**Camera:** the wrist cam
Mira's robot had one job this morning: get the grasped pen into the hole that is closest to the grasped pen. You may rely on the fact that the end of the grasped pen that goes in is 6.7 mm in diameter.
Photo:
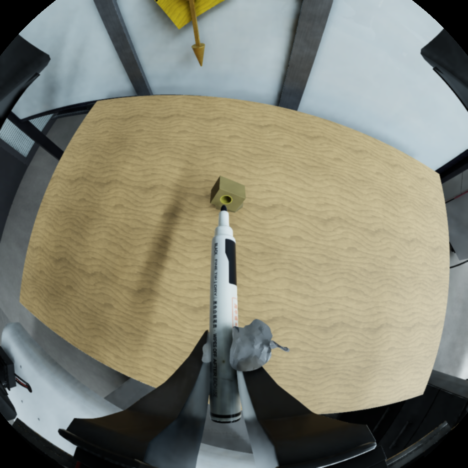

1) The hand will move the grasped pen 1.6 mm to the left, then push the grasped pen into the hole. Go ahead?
No. That move goes the wrong way. Tilt the grasped pen's tail end 5 degrees nearer to the camera, pivoting on its leading end. Move the grasped pen 1.6 mm to the right. Then slide it straight in.

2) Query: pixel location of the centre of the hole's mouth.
[226, 199]

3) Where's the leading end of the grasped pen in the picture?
[223, 205]

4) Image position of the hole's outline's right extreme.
[231, 199]

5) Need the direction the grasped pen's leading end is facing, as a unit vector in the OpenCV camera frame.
[-0.02, -0.85, 0.53]

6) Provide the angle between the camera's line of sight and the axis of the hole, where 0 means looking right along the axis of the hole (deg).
44 degrees

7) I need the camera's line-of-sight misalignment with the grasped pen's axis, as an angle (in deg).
50 degrees

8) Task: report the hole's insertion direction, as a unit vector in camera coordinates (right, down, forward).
[-0.02, -0.81, 0.59]

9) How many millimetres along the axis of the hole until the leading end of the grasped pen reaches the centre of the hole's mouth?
5.9 mm

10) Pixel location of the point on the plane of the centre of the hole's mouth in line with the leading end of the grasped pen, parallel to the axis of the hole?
[223, 199]

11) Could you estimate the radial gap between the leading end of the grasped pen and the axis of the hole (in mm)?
1.6 mm
